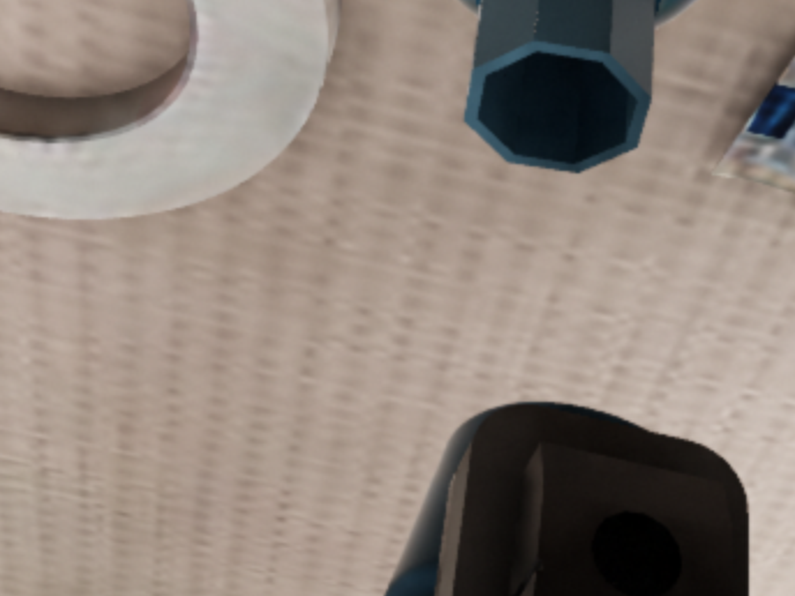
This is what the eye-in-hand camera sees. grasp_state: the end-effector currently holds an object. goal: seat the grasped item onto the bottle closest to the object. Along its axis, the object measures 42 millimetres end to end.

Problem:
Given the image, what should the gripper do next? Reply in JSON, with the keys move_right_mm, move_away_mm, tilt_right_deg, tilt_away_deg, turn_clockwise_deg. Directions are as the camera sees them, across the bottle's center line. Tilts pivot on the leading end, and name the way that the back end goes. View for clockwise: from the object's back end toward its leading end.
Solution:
{"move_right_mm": -5.3, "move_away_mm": -7.7, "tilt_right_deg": 12, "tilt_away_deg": 4, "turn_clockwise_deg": 0}
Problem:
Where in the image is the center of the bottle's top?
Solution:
(555, 110)
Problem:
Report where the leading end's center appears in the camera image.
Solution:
(579, 485)
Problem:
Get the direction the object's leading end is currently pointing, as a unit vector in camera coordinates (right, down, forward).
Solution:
[0.24, -0.65, 0.73]
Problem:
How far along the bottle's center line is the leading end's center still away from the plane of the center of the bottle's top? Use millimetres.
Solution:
37.2 mm
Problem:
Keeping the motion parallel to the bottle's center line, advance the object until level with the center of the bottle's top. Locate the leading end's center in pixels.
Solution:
(603, 166)
